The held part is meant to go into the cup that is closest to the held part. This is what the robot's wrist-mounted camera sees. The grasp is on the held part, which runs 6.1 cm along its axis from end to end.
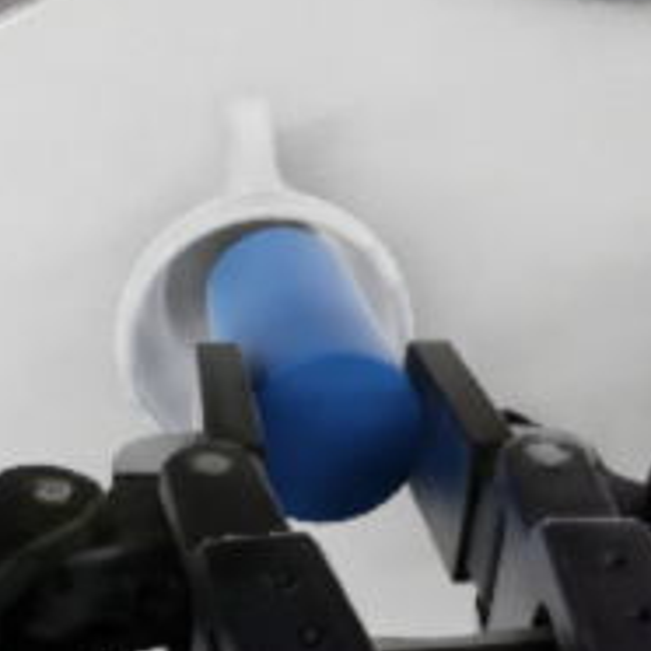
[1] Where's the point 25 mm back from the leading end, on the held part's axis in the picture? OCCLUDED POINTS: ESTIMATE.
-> (297, 347)
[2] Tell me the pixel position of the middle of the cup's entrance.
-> (268, 350)
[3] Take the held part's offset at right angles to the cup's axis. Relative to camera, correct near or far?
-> Far
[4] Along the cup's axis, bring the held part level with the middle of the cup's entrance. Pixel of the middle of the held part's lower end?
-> (275, 289)
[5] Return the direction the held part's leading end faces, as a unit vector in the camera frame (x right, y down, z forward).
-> [-0.01, -0.34, 0.94]
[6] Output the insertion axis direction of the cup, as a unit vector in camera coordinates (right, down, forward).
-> [0.01, -0.32, 0.95]
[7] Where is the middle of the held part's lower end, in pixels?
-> (278, 297)
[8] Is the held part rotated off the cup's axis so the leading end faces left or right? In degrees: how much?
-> 0.4° left
